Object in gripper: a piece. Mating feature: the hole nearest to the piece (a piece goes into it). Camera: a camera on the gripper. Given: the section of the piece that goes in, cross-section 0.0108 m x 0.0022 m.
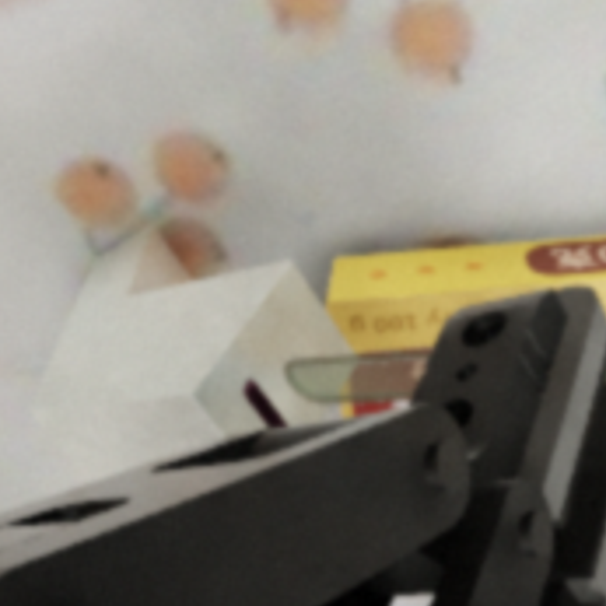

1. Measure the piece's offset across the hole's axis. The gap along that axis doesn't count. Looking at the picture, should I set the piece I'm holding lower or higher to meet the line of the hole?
lower

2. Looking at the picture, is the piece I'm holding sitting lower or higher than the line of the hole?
higher

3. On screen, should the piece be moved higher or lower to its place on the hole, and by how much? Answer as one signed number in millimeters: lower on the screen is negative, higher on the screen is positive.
-5 mm

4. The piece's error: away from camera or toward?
Away from the camera.

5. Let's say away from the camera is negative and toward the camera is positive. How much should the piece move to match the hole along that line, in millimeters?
+6 mm
